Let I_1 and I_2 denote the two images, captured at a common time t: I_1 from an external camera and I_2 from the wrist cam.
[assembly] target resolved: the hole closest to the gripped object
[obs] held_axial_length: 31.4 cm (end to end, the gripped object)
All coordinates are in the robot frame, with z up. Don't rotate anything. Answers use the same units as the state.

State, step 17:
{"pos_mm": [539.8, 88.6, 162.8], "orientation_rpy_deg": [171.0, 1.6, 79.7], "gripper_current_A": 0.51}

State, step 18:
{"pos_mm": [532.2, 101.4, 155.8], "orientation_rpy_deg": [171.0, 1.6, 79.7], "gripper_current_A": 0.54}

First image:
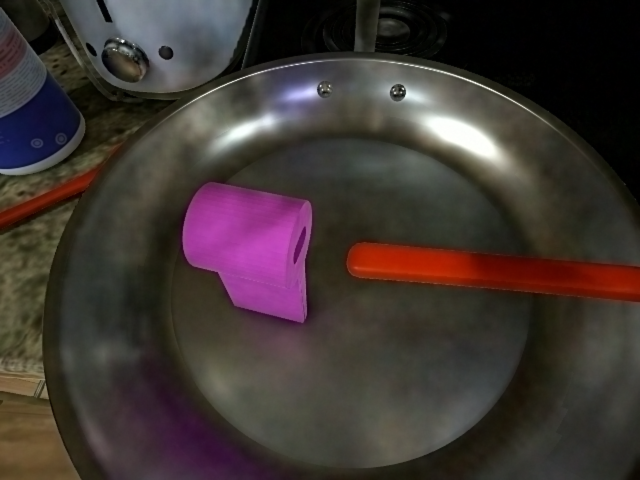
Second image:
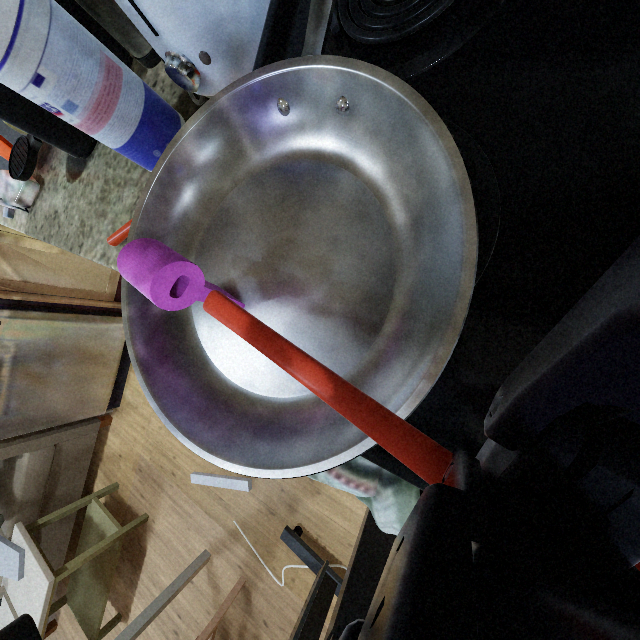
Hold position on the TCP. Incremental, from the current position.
[0.0, 0.0, 0.0]
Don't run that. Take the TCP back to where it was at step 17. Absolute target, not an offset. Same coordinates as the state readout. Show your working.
Now at [532.2, 101.4, 155.8]
Move by [7.6, -12.8, 7.0]
x: 532.2 + 7.6 = 539.8
y: 101.4 - 12.8 = 88.6
z: 155.8 + 7.0 = 162.8
=> [539.8, 88.6, 162.8]
